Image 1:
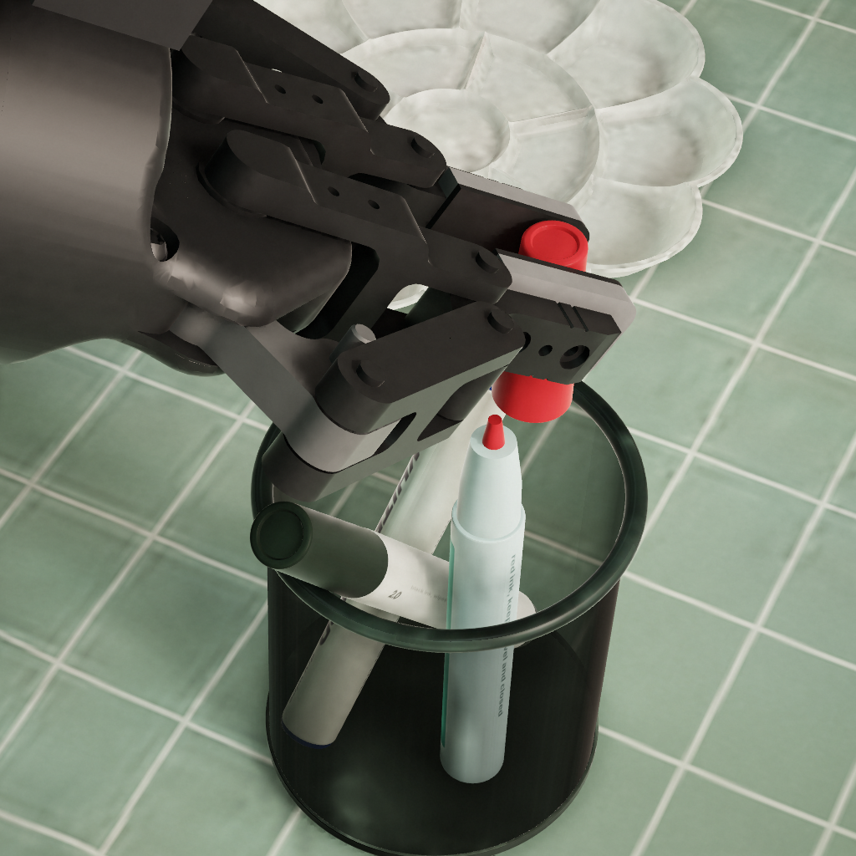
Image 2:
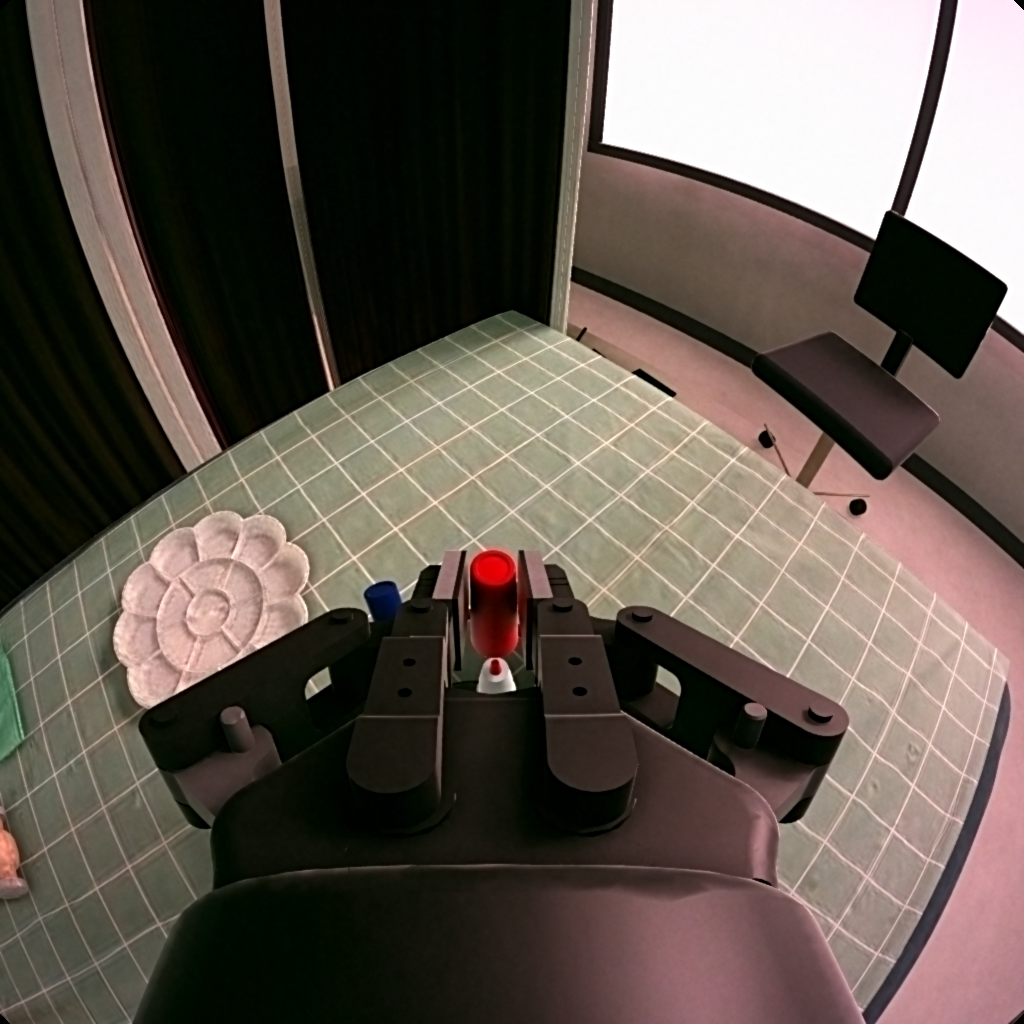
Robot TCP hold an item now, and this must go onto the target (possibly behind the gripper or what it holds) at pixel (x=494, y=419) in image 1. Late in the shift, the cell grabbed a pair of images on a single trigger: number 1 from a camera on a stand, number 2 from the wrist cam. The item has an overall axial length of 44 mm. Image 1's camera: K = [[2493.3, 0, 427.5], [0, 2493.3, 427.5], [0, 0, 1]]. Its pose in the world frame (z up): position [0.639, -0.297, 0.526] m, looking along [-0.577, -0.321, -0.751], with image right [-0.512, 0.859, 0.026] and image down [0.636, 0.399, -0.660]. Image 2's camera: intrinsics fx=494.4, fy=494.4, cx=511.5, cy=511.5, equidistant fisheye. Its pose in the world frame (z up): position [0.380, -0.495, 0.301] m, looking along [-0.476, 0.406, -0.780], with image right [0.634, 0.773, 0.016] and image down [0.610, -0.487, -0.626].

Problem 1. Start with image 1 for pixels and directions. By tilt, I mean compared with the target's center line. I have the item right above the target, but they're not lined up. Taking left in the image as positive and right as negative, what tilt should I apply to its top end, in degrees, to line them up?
3°

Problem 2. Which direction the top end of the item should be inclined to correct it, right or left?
It should be inclined to the left.

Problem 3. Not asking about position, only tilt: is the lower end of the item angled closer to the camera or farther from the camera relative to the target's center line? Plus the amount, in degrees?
1° closer

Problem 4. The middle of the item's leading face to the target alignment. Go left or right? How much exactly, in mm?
7.3 mm left

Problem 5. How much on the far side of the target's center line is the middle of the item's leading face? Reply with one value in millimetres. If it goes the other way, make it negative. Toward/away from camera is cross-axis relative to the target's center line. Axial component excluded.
3.7

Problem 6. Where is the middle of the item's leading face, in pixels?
(531, 393)

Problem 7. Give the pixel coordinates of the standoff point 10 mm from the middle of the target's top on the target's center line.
(497, 388)

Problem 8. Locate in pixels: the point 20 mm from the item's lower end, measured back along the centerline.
(541, 327)

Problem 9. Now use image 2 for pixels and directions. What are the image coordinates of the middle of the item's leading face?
(494, 637)

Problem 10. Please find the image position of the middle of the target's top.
(495, 662)

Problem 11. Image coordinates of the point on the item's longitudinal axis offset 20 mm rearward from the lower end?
(493, 609)

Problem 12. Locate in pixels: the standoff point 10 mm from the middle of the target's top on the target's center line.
(494, 652)

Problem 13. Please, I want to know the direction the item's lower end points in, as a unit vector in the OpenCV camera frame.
[-0.02, 0.66, 0.75]

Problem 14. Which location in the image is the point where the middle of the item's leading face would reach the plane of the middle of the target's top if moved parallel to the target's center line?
(494, 642)

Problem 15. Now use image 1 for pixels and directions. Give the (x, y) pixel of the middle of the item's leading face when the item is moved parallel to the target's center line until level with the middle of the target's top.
(530, 409)
